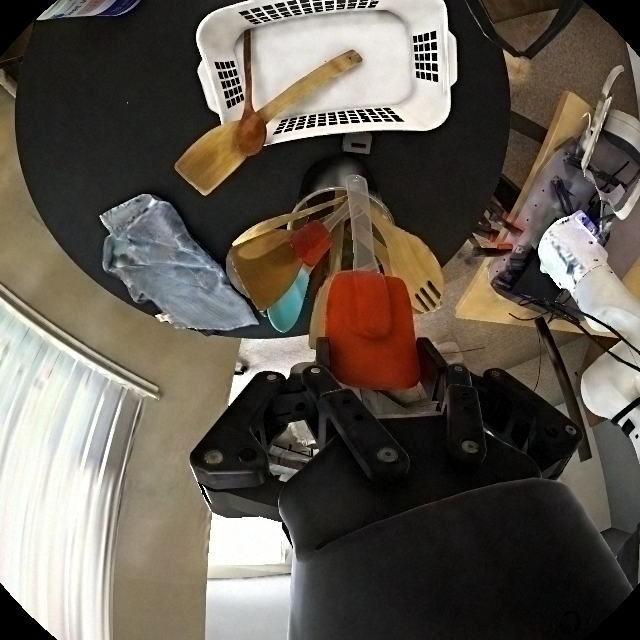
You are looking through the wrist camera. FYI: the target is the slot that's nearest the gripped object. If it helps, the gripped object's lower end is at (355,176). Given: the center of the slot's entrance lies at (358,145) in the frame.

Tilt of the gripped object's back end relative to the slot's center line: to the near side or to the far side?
Far side

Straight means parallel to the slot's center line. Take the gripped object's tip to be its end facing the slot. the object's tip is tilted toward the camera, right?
yes

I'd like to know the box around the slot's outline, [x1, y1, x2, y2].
[351, 142, 366, 148]

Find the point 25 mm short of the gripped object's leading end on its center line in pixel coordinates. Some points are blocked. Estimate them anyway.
(356,185)

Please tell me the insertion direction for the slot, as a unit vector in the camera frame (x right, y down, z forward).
[0.02, -0.77, 0.64]

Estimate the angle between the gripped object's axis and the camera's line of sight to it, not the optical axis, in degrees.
25

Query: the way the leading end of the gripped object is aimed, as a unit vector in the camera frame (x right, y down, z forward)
[0.04, -0.80, 0.59]

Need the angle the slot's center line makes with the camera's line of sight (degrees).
16

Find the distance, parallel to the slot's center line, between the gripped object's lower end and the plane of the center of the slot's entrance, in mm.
Can't tell exactly from this far: probably 99 to 147 mm. A closer look would settle it.

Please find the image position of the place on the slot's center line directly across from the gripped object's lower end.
(369,175)

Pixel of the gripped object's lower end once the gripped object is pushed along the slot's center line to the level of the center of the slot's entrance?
(348,146)
